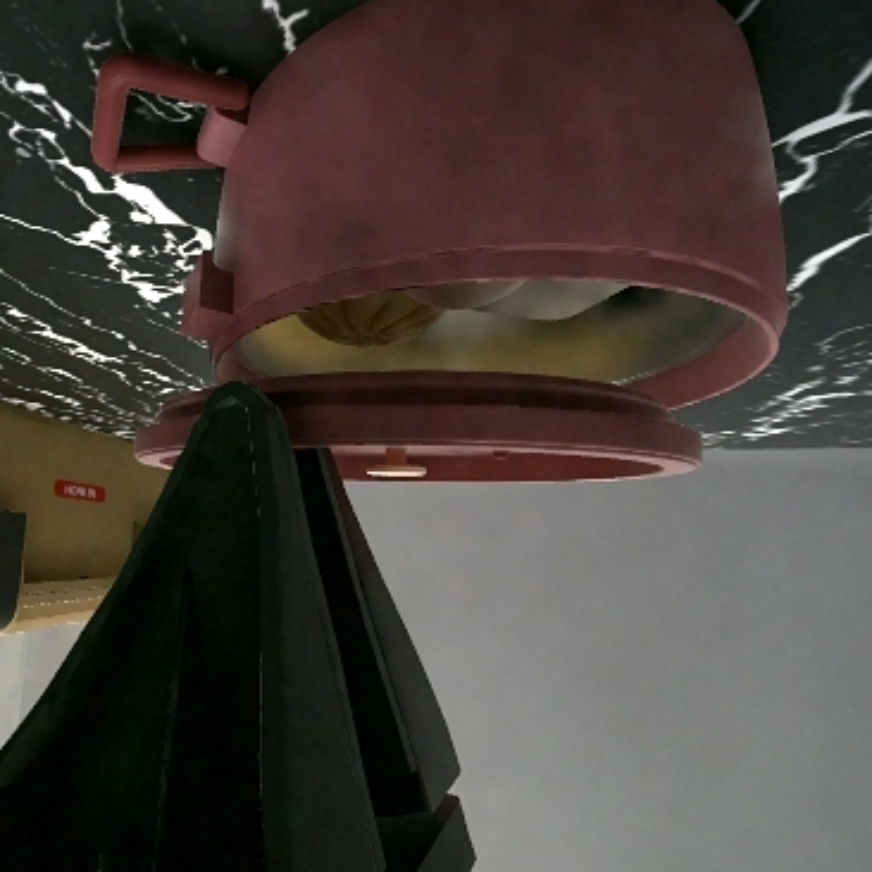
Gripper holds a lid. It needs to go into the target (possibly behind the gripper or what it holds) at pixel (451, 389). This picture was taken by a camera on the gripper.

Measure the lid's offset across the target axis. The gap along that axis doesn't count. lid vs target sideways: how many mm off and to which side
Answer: 18.4 mm, left
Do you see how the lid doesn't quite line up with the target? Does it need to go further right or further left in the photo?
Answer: It needs to go further right.
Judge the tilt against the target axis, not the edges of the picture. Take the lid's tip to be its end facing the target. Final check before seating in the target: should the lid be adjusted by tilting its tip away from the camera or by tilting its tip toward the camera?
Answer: It should be adjusted by tilting its tip 4° away from the camera.
